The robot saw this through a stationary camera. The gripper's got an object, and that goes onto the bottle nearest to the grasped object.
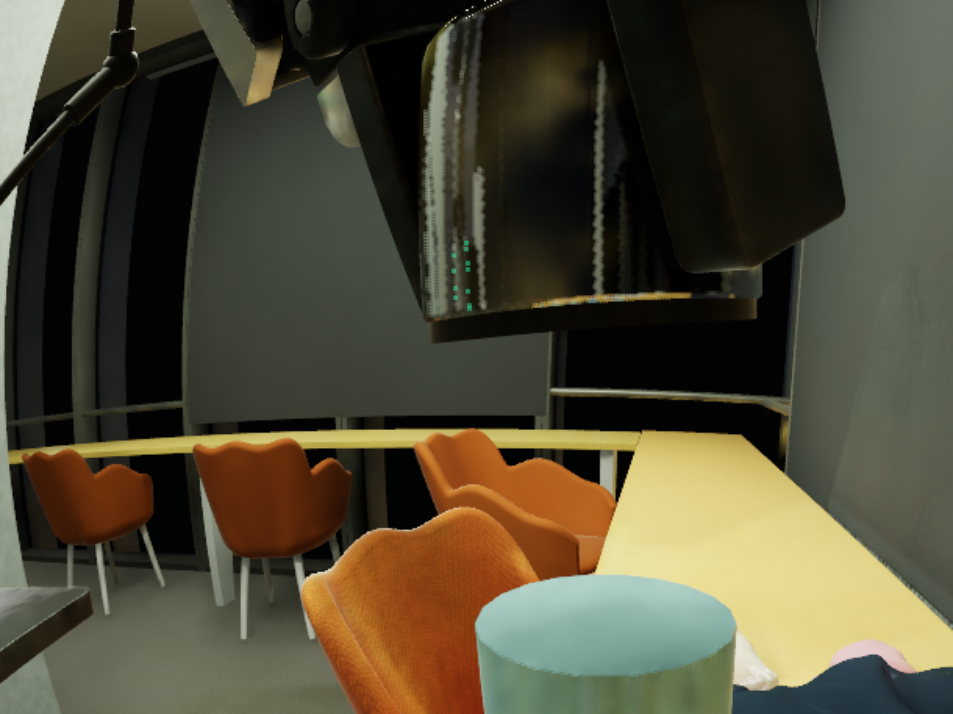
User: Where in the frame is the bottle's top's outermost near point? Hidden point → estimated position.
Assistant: [609, 673]
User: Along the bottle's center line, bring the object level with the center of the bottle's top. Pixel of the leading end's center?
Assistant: [587, 616]
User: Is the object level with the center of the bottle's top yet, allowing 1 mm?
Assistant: No
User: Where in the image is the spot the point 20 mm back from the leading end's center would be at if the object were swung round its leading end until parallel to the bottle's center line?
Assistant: [607, 157]
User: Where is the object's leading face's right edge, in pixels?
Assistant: [753, 320]
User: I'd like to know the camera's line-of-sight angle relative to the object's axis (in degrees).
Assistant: 88.2
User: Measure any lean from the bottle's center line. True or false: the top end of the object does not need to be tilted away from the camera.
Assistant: False
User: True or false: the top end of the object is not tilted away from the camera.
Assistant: True
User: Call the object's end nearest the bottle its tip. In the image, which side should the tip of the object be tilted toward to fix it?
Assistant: Left
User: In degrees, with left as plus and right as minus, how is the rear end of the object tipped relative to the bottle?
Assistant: +5.8°
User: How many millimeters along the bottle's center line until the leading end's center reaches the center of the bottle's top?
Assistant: 33.8 mm
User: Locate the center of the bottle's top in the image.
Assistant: [606, 614]
